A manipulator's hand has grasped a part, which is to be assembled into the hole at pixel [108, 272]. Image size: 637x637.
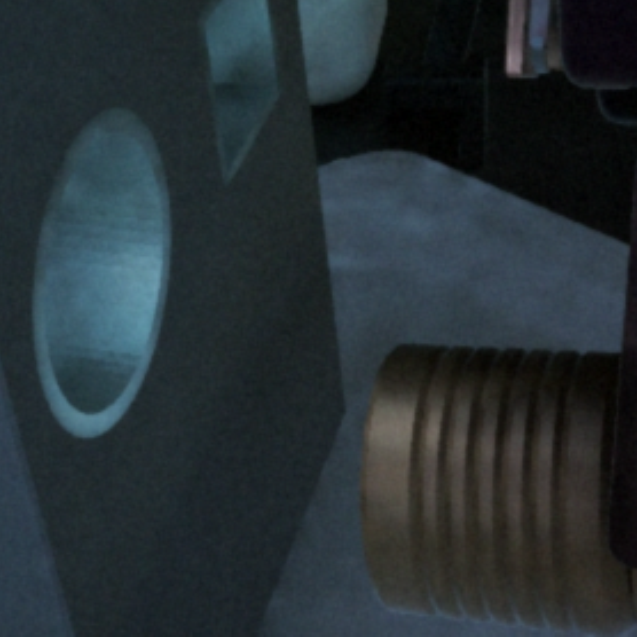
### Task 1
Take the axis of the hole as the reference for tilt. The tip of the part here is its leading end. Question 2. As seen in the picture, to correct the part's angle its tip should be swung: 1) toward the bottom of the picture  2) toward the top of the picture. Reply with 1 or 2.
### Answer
2
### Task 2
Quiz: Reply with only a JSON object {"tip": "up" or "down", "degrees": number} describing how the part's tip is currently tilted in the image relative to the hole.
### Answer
{"tip": "down", "degrees": 5}
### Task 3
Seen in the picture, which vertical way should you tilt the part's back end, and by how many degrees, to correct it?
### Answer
Down, 5°
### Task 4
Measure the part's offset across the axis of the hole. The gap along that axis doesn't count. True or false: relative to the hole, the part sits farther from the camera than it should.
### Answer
True
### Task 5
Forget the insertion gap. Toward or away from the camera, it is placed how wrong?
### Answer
Too far away from the camera
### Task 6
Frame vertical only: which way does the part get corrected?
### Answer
Toward the top
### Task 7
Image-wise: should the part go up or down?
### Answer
Up
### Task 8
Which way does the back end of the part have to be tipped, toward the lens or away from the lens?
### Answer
Away from the lens
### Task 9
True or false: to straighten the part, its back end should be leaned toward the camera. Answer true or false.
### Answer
false
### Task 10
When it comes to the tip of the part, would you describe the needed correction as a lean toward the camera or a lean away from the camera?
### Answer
Toward
